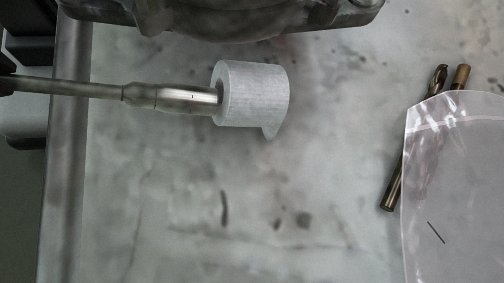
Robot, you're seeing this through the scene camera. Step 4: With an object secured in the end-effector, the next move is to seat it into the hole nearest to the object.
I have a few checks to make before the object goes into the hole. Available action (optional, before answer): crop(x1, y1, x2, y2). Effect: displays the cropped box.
crop(110, 30, 250, 170)
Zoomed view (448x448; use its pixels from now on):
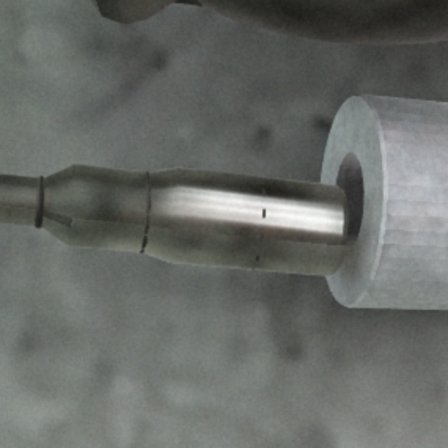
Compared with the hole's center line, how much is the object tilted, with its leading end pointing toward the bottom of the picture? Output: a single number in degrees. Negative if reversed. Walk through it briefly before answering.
Leading end at (336, 231)
50 mm back along its center line: (6, 198)
If it were straight, that would be at (6, 214)
The difference has a component of 15.6 px toward the top of the picture
At about 6.9 px/mm, that's 15.6 / 6.9 = 2.3 mm
Its rear end leans asin(2.3 / 50) = 3° that way, so its leading end points toward the bottom of the picture
Answer: 3
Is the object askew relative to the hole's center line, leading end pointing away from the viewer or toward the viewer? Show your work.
If it were straight, the object would be seen about 73° from end-on
It's seen about 76° from end-on
Its rear end leans 76 - 73 = 3° away from the viewer, so its leading end points toward the viewer
Answer: Toward
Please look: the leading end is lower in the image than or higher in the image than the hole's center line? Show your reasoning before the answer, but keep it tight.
Leading end at (336, 231), hole at (348, 201)
Gap along the axis ≈ 1.7 mm
Pushed straight in, it lands at (346, 231)
Its miss has a component of 30.1 px toward the bottom of the picture
Scale that way ≈ 6.21 px/mm
Offset = 30.1 / 6.21 = 4.8 mm
Answer: Lower
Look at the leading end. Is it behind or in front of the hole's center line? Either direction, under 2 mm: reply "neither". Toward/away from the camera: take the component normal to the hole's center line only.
neither
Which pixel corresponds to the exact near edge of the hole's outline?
(364, 201)
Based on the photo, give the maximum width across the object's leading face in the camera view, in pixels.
92
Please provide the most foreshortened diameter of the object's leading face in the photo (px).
23
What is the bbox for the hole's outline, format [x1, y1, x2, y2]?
[333, 152, 364, 250]
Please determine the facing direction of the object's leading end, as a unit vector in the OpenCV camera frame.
[0.93, 0.06, 0.35]
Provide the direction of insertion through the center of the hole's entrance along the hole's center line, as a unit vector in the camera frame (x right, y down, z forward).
[0.92, 0.01, 0.39]
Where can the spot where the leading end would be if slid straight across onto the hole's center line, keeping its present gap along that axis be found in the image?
(338, 201)
